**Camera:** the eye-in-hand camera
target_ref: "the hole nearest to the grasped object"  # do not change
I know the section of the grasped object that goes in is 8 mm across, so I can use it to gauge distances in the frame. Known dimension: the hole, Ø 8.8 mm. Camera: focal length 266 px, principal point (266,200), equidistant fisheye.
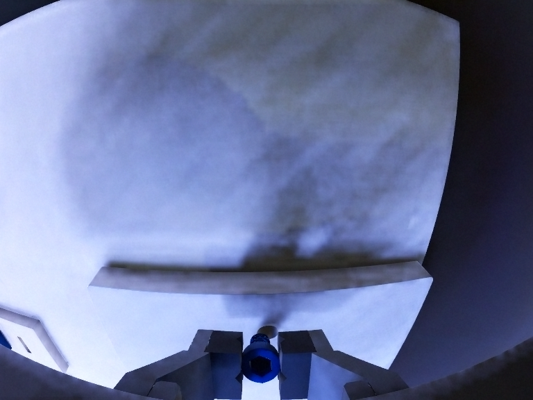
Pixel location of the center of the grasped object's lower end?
(260,341)
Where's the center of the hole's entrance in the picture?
(267,332)
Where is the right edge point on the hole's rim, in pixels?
(278,331)
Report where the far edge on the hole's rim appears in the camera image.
(268,339)
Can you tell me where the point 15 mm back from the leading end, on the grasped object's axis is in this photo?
(260,353)
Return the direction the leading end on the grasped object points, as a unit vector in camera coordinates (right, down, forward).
[-0.03, 0.24, 0.97]
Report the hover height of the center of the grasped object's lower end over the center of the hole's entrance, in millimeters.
4
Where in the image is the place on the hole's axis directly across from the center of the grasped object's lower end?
(268,339)
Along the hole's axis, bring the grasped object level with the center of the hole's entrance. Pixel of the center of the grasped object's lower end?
(259,335)
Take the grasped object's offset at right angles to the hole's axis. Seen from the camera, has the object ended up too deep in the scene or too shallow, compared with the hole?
Too deep
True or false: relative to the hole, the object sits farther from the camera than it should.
True
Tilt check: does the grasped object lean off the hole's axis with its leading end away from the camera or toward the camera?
away
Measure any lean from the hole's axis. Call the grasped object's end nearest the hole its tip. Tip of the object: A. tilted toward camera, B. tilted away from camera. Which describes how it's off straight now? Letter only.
B
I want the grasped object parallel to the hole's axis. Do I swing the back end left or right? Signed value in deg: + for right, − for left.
0
